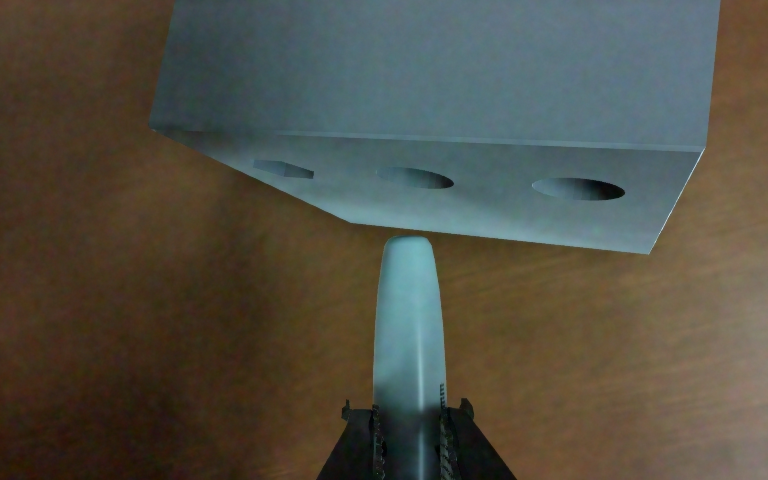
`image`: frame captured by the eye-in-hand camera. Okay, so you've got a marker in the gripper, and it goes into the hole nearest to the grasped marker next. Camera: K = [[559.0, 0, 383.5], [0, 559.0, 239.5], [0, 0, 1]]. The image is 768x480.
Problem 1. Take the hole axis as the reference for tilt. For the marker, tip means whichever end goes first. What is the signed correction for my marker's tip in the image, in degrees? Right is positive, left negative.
10°

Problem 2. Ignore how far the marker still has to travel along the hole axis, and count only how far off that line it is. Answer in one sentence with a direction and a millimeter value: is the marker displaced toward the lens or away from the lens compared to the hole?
It is displaced 9 mm toward the lens.

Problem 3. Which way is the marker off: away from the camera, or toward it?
toward

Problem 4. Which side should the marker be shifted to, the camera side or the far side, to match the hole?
The far side, 9 mm.

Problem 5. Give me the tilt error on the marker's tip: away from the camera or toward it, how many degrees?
Toward the camera, 3°

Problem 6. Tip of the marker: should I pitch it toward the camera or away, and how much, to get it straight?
Away, 3°

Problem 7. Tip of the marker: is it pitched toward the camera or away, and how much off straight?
Toward, 3°
